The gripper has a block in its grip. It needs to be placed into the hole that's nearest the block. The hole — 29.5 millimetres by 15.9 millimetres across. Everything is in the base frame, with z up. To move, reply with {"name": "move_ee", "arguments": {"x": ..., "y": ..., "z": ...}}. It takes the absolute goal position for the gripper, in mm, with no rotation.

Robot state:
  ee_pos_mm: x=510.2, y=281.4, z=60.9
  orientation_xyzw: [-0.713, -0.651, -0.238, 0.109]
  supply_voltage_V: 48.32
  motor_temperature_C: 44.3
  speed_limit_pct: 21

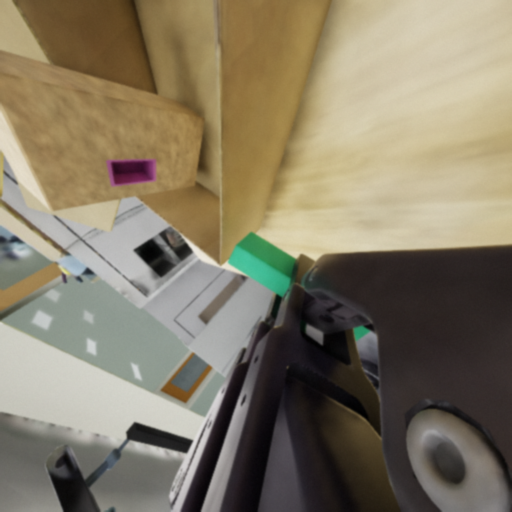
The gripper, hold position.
{"name": "move_ee", "arguments": {"x": 510.2, "y": 281.4, "z": 60.9}}
